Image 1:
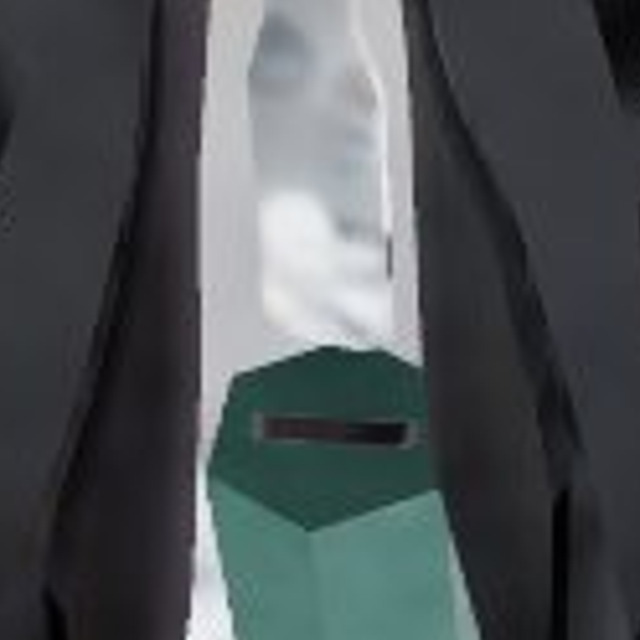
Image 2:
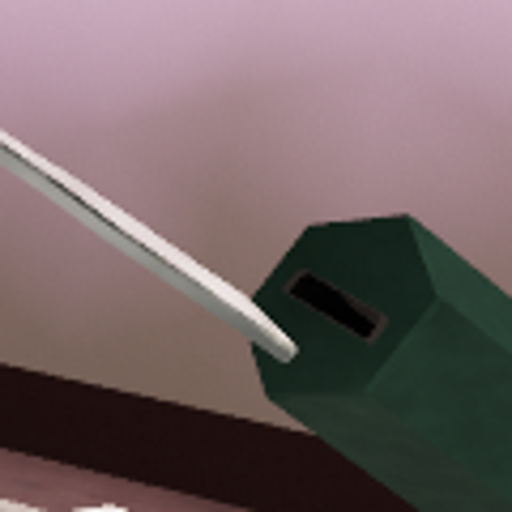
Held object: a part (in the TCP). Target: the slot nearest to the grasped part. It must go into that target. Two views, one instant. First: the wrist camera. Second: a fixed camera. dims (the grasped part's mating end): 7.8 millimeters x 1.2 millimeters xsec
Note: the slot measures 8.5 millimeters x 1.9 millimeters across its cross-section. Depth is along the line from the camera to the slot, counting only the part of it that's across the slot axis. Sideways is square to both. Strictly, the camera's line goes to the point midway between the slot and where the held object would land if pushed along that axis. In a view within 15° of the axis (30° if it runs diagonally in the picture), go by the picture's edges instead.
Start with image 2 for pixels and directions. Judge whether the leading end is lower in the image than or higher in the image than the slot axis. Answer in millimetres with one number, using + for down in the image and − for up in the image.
4
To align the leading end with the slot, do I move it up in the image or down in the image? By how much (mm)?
4 mm up
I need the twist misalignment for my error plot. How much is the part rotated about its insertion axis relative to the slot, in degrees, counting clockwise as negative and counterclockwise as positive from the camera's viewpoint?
-10°
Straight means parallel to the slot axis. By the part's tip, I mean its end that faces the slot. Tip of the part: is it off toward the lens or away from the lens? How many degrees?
Toward the lens, 3°
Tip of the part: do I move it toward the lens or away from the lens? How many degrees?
Away from the lens, 3°
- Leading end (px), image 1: (328, 339)
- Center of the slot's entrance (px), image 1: (333, 430)
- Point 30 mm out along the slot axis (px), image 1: (277, 32)
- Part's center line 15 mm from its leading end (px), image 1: (317, 144)
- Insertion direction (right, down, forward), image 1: [0.03, 0.68, 0.73]
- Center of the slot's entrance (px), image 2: (335, 304)
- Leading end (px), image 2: (276, 337)
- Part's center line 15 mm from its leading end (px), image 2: (127, 234)
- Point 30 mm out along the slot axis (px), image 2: (56, 87)
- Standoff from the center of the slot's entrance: 3 mm
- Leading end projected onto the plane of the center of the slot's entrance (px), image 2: (303, 357)
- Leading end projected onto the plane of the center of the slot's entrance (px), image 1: (333, 376)
